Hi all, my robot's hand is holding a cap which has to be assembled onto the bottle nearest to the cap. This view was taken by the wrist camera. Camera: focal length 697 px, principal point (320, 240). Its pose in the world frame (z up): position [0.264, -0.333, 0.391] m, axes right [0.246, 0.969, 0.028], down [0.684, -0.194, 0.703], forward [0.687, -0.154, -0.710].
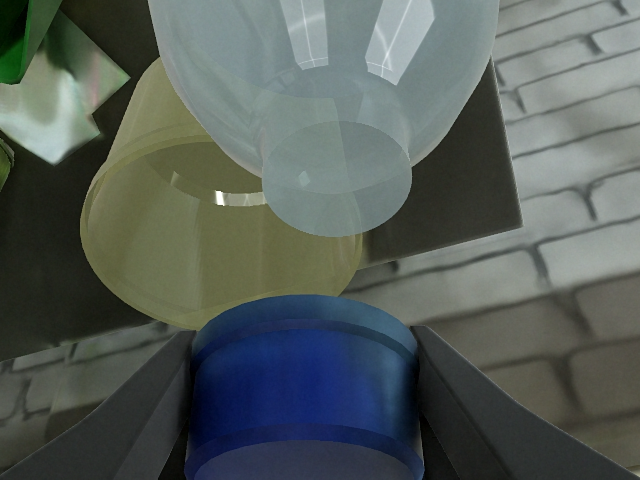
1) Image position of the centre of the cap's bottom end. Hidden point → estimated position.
(305, 359)
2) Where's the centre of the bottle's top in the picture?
(337, 183)
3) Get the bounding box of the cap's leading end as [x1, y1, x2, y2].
[192, 294, 417, 410]
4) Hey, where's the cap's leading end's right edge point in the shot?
(418, 357)
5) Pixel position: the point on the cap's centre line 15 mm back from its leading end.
(304, 451)
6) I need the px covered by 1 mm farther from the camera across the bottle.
4.4
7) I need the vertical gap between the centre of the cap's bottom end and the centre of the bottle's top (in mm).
27.9 mm
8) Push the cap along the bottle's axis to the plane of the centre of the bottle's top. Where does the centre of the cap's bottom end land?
(303, 235)
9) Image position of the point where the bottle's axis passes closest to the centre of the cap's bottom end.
(345, 308)
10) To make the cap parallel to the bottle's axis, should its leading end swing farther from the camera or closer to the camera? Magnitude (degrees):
Farther, 5°
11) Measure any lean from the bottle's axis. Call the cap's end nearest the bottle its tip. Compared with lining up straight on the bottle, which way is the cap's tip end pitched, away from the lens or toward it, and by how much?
Toward the lens, 5°
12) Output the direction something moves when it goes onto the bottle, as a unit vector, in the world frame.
[0.00, 0.00, -1.00]
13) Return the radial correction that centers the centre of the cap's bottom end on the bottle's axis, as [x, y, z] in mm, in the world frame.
[-10.6, 8.9, 0.0]
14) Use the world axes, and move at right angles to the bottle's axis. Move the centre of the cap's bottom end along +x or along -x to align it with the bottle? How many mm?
-x, 10.6 mm
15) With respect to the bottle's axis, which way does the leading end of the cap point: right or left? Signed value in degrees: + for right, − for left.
1
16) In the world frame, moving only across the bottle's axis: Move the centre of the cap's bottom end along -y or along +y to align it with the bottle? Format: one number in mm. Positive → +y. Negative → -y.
8.9
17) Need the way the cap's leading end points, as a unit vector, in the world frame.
[-0.08, 0.04, -1.00]
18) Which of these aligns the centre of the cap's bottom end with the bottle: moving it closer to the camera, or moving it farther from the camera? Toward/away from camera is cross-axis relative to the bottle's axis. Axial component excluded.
Closer
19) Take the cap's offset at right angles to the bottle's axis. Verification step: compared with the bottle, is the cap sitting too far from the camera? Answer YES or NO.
YES
